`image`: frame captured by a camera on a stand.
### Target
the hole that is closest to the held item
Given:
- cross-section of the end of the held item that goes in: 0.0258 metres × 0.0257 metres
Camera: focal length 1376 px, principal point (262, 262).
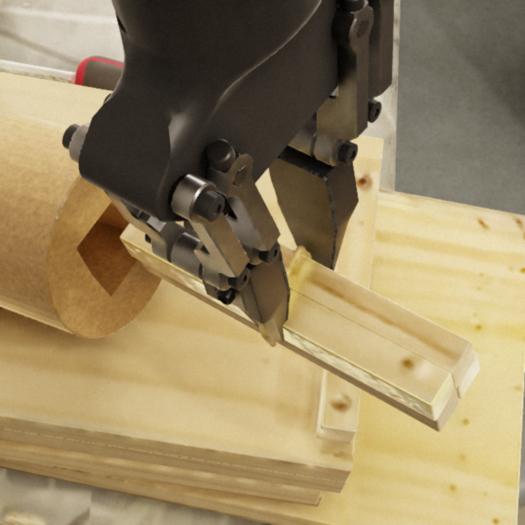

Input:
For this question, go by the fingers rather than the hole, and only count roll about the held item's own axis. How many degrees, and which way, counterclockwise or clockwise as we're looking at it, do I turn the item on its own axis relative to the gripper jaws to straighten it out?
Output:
8 degrees clockwise

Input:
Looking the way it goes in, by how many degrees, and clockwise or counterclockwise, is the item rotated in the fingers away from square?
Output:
It's rotated 8° counterclockwise away from square.

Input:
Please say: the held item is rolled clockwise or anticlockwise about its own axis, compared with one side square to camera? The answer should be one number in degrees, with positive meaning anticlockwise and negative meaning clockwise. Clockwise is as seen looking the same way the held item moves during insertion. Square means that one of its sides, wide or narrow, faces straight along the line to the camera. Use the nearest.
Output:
-16
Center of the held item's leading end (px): (152, 223)

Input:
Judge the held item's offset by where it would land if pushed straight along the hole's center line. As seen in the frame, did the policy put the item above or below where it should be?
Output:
Above

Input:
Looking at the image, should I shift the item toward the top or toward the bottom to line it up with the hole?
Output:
Shift it toward the bottom of the image.
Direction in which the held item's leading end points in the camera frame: [-0.81, -0.43, 0.40]
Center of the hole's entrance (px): (116, 243)

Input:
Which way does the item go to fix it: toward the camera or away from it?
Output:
Toward the camera, 5.2 mm.

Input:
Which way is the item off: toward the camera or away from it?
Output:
Away from the camera, 5.2 mm.

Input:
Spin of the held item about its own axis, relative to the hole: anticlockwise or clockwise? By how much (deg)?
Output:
Anticlockwise, 8°

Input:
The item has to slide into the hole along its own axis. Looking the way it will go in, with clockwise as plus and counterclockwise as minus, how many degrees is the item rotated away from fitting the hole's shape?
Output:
-8°
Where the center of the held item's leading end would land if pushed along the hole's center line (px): (134, 218)

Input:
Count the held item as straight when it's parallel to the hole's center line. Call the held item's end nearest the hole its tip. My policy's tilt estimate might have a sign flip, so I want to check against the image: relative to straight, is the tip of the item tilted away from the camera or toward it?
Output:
The tip is tilted toward the camera.

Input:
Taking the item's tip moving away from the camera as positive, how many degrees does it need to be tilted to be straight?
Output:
7°
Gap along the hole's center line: 7.6 mm
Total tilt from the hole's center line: 12°
